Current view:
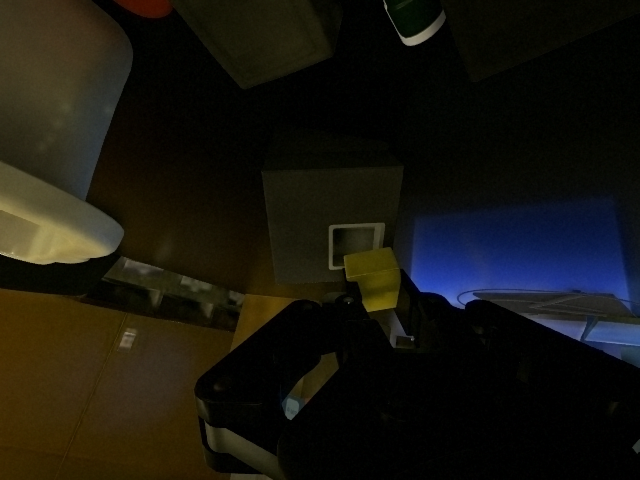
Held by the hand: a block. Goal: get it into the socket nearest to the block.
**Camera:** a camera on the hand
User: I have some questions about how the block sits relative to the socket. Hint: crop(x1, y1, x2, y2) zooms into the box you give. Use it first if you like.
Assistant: crop(290, 180, 410, 300)
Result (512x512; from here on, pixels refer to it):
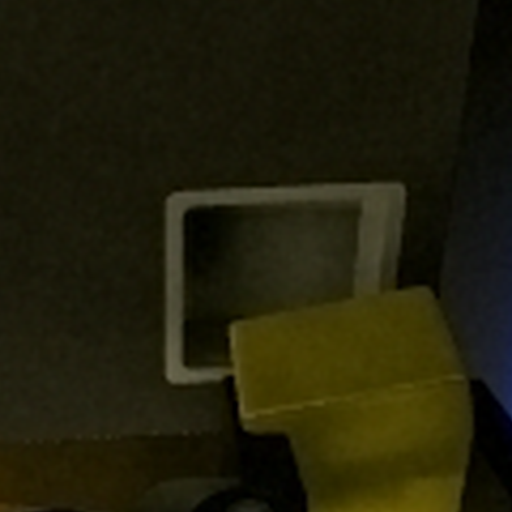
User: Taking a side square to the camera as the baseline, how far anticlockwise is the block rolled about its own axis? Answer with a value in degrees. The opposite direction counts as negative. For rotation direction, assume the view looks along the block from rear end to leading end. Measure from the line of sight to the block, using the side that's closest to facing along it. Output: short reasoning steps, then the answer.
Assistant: Across its leading end, its midline runs from (243, 396) to (439, 360)
Square to the camera, that would run from (244, 401) to (438, 354)
So it's rolled about 4° clockwise
Final answer: -4
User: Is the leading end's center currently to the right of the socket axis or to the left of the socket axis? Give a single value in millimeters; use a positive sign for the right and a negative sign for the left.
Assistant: 3.9
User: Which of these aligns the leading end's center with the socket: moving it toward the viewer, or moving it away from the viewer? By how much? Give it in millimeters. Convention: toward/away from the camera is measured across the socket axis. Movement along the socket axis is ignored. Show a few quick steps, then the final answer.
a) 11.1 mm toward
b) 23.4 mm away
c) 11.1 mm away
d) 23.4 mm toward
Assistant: Leading end at (340, 378), socket at (280, 287)
Gap along the axis ≈ 10.1 mm
Pushed straight in, it lands at (326, 337)
Its miss has a component of 61.5 px away from the viewer
Scale that way ≈ 5.52 px/mm
Offset = 61.5 / 5.52 = 11.1 mm
Final answer: a
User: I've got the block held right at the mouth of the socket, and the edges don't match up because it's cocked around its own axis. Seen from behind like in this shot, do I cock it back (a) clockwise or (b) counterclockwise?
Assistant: a
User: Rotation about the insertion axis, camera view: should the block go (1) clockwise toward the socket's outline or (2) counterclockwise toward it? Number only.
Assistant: 1
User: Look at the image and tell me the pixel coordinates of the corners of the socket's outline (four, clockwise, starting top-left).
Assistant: (182, 206), (388, 197), (370, 360), (181, 370)
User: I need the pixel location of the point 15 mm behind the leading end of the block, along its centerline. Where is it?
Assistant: (358, 446)
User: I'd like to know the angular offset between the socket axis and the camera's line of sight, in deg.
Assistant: 35
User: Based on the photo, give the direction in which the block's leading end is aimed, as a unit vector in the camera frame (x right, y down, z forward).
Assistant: [-0.01, -0.51, 0.86]
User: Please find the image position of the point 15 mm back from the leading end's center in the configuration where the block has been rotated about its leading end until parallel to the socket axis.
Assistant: (365, 447)
